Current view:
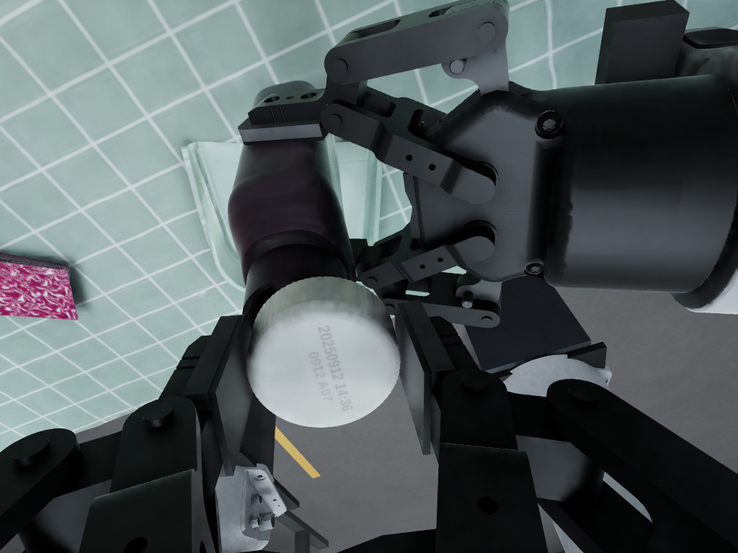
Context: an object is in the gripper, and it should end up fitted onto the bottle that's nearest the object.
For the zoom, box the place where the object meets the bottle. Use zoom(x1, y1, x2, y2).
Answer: zoom(160, 210, 440, 490)
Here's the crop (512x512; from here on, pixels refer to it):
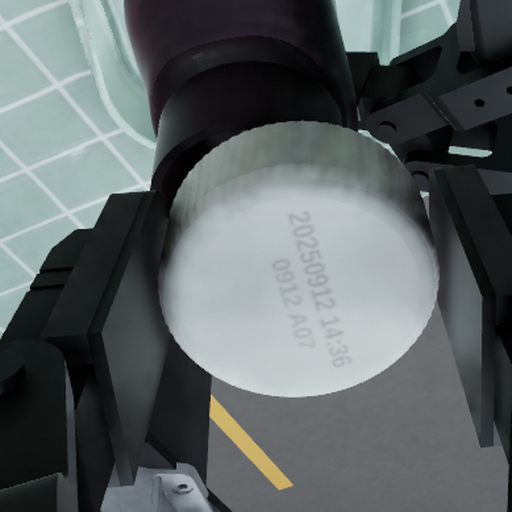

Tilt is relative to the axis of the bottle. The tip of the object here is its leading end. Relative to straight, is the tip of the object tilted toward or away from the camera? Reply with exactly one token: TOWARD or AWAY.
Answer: AWAY

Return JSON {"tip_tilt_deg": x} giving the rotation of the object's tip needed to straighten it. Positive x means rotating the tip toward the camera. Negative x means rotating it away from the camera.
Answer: {"tip_tilt_deg": 13.1}

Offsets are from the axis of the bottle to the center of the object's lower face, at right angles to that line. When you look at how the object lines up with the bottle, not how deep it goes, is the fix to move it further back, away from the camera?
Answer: Yes

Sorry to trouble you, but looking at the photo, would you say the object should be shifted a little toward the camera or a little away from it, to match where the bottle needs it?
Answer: away
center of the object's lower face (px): [299, 234]
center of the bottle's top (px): [251, 198]
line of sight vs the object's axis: 34.1°
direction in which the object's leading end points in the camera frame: [-0.11, -0.44, 0.89]
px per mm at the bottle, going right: 5.7
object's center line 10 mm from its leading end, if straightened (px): [302, 283]
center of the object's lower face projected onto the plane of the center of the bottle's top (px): [296, 180]
